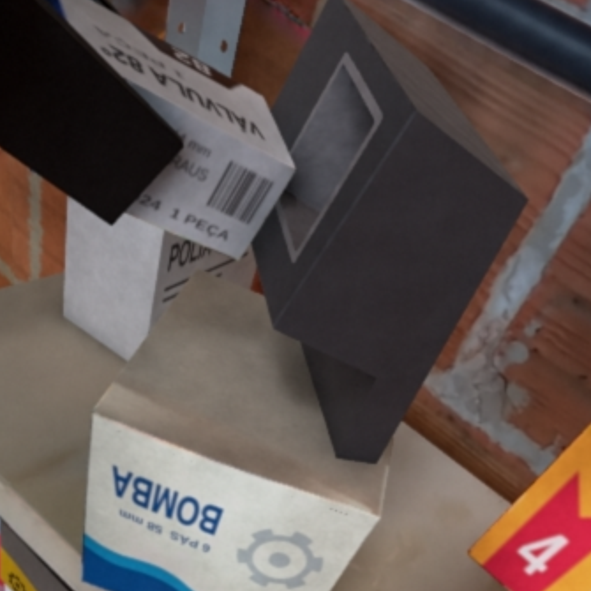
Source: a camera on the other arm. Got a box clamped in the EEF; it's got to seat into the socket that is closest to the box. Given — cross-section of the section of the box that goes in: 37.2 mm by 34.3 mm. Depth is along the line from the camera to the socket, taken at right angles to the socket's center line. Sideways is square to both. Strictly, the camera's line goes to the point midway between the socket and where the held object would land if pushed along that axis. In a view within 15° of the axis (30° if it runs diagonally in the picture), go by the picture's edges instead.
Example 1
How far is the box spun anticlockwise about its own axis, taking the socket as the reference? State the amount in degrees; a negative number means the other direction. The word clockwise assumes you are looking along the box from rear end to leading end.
-5
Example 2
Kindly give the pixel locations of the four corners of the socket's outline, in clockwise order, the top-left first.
[343, 62], [377, 122], [295, 252], [274, 185]
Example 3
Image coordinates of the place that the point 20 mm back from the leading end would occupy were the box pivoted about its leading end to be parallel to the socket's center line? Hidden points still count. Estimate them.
[197, 148]
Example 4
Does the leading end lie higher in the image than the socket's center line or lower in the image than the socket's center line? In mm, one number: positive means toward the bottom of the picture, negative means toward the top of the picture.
15
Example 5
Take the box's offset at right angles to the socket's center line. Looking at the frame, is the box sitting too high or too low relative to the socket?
Too low
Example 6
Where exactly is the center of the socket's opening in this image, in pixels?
[319, 158]
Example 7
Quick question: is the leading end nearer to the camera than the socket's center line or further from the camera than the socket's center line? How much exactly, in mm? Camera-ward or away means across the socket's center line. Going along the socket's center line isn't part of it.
Further, 25 mm
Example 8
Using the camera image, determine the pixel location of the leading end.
[251, 181]
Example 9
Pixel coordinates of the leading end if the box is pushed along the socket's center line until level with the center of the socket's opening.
[271, 193]
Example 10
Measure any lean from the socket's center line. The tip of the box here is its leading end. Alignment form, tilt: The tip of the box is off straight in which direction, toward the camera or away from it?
The tip is off straight by 13° away from the camera.
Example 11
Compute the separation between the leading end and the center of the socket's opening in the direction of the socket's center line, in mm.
8 mm
